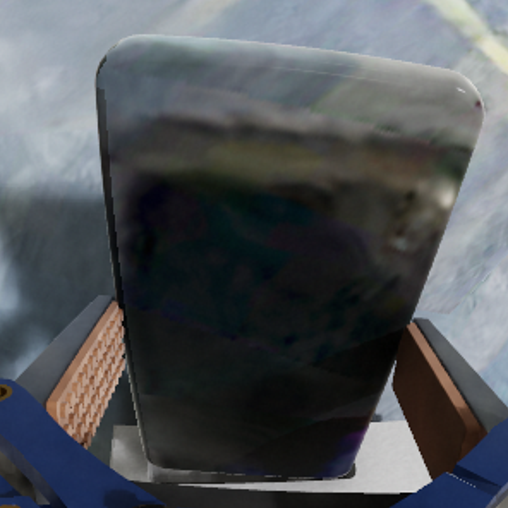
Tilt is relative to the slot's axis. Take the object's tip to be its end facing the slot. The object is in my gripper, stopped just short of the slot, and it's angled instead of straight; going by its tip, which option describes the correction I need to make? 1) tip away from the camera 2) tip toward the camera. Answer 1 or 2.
2
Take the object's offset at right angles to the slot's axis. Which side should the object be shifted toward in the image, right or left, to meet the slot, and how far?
Right, 2.1 mm
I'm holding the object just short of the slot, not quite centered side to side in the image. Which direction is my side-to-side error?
Leftward.
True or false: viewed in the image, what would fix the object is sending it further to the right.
True
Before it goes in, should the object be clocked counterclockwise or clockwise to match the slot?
counterclockwise
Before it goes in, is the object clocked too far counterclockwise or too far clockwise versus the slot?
clockwise
